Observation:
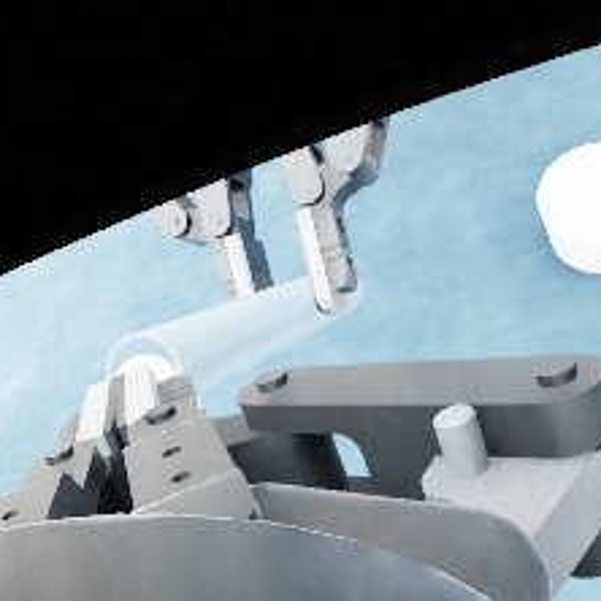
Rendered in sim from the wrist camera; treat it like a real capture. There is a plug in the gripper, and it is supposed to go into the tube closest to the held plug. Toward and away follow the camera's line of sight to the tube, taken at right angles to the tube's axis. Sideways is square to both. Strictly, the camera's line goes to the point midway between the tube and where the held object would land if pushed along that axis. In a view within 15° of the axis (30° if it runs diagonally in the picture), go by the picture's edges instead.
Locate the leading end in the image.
[146, 384]
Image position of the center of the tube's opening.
[144, 375]
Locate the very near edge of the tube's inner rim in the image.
[175, 361]
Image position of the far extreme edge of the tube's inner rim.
[114, 388]
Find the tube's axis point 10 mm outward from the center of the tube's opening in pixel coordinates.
[124, 383]
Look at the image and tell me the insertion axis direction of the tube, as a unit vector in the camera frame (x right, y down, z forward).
[0.45, -0.15, 0.88]
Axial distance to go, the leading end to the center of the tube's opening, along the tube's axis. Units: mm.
5.8 mm
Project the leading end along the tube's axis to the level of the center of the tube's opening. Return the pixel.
[157, 379]
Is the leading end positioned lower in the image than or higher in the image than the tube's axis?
lower
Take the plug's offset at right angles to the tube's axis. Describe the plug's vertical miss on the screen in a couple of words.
Too far down
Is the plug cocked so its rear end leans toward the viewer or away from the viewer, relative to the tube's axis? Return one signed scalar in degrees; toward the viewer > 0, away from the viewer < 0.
22
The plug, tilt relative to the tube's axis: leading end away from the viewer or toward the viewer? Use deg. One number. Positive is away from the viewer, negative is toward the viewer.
22
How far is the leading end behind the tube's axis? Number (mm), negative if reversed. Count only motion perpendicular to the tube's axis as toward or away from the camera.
-2.8
